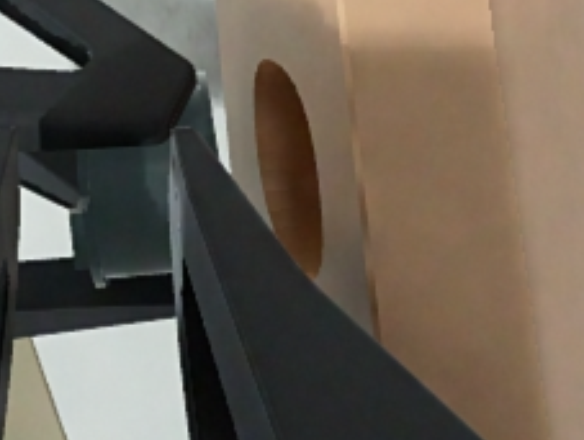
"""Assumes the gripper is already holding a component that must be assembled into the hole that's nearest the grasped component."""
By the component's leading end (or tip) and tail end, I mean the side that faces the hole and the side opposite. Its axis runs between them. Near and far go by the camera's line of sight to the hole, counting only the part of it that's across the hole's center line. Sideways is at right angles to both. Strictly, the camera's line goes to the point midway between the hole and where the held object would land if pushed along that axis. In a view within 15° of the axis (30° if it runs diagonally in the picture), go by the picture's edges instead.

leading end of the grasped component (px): (219, 165)
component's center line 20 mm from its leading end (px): (94, 178)
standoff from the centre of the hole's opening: 8 mm
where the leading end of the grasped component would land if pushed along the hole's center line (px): (270, 161)
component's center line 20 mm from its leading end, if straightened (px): (93, 175)
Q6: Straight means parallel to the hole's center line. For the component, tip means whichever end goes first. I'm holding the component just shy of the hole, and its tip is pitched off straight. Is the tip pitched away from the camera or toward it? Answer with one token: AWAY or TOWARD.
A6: TOWARD
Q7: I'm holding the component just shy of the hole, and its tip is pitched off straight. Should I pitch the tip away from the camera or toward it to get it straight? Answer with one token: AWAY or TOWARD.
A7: AWAY
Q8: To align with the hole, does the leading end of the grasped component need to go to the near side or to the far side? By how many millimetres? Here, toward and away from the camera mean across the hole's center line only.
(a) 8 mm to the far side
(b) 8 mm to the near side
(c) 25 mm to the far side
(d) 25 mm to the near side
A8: b
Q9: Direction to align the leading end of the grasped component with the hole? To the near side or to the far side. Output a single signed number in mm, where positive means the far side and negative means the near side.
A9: -8
